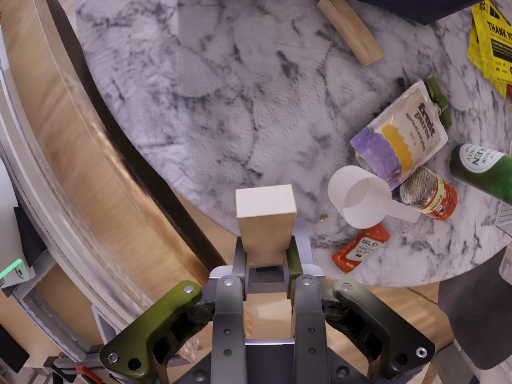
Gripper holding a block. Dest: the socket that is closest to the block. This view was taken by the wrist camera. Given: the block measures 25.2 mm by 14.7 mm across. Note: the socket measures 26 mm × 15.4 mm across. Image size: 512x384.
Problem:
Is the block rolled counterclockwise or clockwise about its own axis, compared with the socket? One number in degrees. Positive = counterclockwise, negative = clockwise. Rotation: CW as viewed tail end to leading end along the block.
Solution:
4
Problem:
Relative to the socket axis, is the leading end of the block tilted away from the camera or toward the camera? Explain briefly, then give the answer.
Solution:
Leading end at [265, 257]
50 mm back along its center line: [265, 226]
If it were straight, that would be at [263, 210]
The difference has a component of 15.1 px toward the camera
At about 1.44 px/mm, that's 15.1 / 1.44 = 10.5 mm
Its tail end leans asin(10.5 / 50) = 12° that way, so its leading end points away from the camera
So: Away
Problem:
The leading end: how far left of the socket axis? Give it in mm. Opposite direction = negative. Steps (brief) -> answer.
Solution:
Leading end at [265, 257], socket at [272, 261]
Gap along the axis ≈ 3.2 mm
Pushed straight in, it lands at [265, 259]
Its miss has a component of 7.4 px left
Scale that way ≈ 1.4 px/mm
Offset = 7.4 / 1.4 = 5.3 mm
So: 5.3
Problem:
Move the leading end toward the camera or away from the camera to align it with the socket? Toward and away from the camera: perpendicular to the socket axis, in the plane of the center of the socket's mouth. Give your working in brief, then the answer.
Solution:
Leading end at [265, 257], socket at [272, 261]
Gap along the axis ≈ 3.2 mm
Pushed straight in, it lands at [265, 259]
Its miss has a component of 2.3 px away from the camera
Scale that way ≈ 1.19 px/mm
Offset = 2.3 / 1.19 = 1.9 mm
So: Toward
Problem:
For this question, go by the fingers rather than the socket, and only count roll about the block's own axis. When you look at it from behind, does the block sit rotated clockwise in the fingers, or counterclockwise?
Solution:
counterclockwise
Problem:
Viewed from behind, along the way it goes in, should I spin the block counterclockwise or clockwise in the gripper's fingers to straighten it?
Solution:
clockwise
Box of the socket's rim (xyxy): [254, 251, 292, 271]
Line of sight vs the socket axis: 30 degrees
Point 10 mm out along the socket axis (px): [273, 254]
